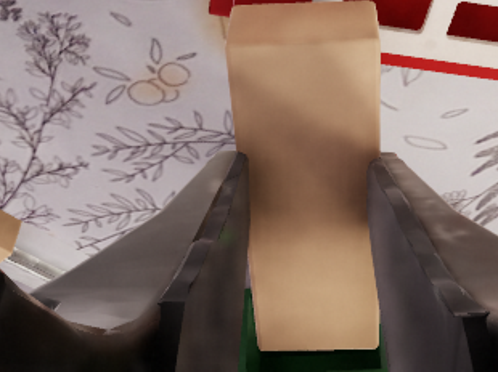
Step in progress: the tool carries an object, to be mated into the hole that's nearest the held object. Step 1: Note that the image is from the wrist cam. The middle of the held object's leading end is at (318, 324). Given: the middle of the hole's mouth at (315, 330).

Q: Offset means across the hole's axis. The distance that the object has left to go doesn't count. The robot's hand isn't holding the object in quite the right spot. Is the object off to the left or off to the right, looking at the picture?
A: It's off to the right.

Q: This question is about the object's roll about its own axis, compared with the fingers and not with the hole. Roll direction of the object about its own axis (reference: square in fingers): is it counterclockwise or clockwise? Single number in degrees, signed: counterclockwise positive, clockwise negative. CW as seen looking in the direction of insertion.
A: -1

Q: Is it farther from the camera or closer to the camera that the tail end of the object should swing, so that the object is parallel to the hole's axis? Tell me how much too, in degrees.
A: Closer, 9°

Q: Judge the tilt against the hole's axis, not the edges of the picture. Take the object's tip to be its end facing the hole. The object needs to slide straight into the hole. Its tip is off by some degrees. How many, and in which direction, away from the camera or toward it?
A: 9 degrees, toward the camera.

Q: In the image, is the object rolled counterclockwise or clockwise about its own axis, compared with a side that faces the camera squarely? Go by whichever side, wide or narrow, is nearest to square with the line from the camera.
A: Clockwise

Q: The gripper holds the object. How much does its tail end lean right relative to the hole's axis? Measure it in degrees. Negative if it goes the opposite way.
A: 1

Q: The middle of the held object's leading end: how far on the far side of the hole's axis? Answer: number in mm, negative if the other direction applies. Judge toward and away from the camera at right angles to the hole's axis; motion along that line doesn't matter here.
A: 0
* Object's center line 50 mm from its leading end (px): (308, 139)
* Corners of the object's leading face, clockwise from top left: (261, 299), (374, 297), (379, 350), (258, 353)
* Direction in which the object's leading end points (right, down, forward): [0.05, 0.85, 0.53]
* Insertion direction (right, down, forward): [0.06, 0.75, 0.66]
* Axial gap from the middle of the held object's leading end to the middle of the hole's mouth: 3 mm
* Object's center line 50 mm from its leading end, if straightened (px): (306, 170)
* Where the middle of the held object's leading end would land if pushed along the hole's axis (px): (318, 331)
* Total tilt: 9°
